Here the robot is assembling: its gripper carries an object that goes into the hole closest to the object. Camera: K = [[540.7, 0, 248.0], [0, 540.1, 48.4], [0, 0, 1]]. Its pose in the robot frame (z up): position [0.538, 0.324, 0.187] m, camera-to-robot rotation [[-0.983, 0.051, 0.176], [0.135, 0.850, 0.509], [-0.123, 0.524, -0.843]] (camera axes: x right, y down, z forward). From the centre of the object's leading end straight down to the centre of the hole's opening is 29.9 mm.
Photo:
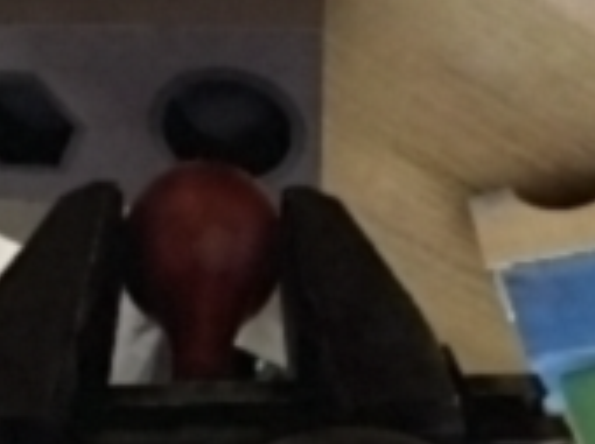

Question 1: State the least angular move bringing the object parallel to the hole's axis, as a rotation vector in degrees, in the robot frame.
[-8, 12, 0]

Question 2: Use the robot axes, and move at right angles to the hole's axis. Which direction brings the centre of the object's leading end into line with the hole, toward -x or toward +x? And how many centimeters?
0.0 cm

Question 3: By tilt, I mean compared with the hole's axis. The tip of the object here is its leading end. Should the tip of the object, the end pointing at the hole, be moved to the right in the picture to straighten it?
Yes

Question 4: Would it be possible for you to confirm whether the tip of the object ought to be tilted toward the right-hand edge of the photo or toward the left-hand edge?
It ought to be tilted toward the right-hand edge.

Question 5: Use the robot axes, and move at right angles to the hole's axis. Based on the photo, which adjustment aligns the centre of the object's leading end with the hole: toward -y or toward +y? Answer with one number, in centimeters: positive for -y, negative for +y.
-0.3

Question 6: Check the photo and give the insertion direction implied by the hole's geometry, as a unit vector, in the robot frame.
[0.00, 0.00, -1.00]

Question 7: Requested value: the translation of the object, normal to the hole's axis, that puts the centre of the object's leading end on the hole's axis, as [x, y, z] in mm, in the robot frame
[0.4, 3.0, 0.0]

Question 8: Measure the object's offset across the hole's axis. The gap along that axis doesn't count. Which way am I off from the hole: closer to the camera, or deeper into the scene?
Closer to the camera.

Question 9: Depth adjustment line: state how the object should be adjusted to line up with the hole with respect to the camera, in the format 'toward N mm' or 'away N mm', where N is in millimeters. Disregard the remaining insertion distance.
away 3 mm

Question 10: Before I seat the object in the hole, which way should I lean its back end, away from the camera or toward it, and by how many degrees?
Away from the camera, by 11.4 degrees.

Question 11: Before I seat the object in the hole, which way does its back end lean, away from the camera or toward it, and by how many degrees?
Toward the camera, by 11.4 degrees.

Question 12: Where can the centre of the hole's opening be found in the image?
[225, 133]

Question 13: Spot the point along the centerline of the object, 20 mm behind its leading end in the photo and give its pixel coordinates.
[202, 288]

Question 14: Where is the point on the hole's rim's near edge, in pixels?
[238, 81]

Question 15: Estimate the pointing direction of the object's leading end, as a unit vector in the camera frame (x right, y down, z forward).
[-0.07, -0.38, 0.92]

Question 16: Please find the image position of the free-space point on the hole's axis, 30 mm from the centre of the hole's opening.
[203, 224]

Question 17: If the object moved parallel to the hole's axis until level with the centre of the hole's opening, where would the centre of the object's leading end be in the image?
[225, 124]

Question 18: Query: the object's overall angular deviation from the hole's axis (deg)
14.3°
